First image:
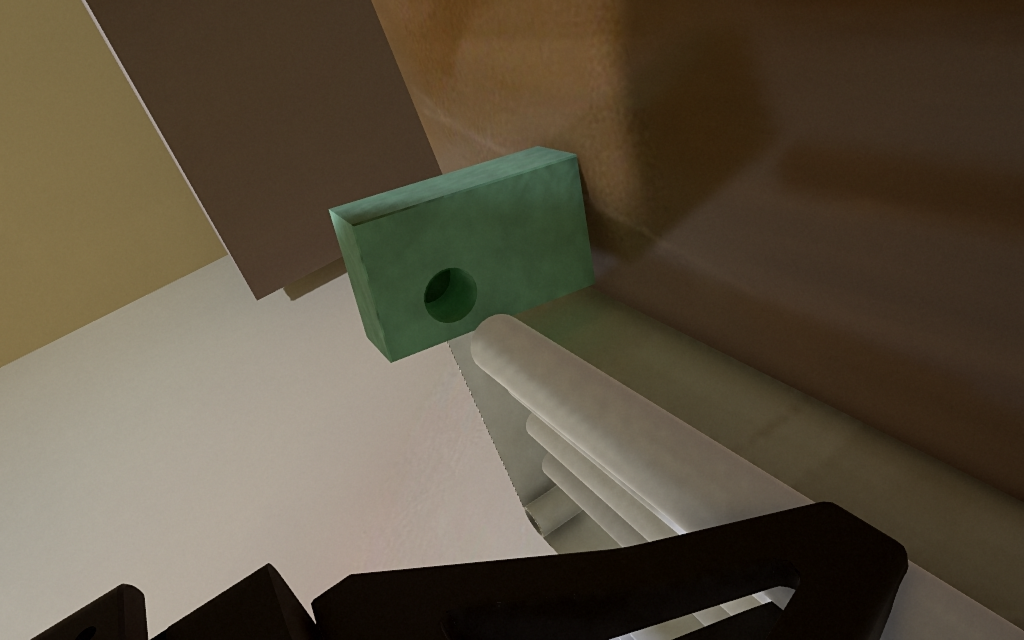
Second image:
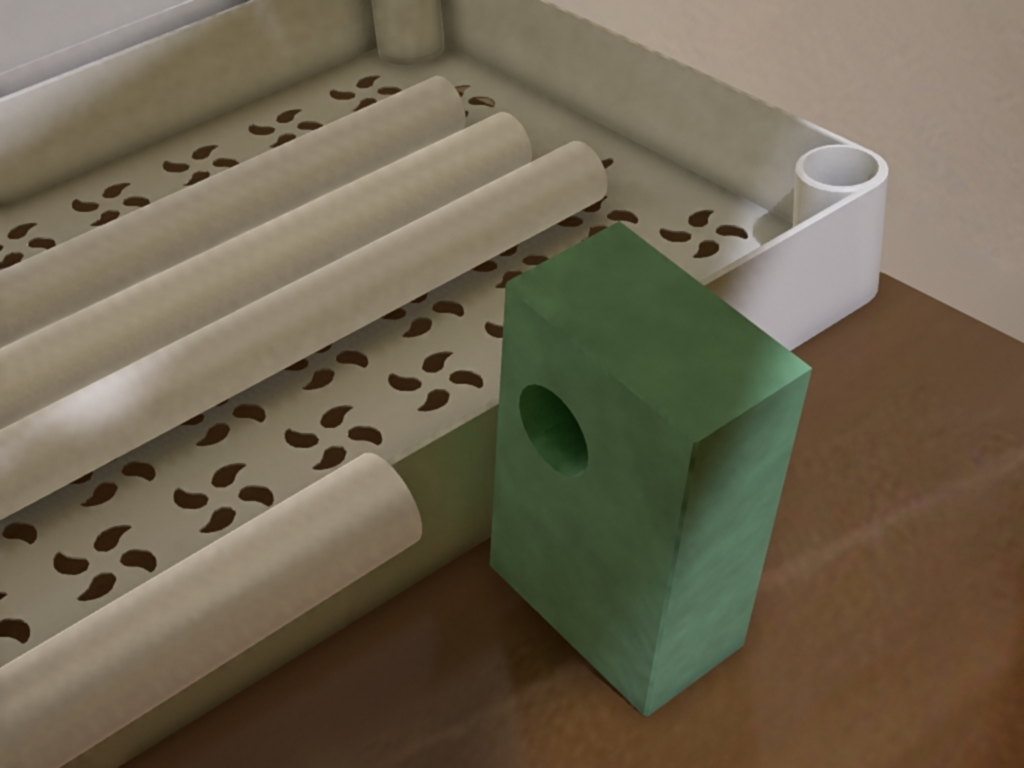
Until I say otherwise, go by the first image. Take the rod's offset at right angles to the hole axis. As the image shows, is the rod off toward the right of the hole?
Yes

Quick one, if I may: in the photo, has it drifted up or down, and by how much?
Down, 5.3 mm

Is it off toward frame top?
No

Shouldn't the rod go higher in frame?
Yes
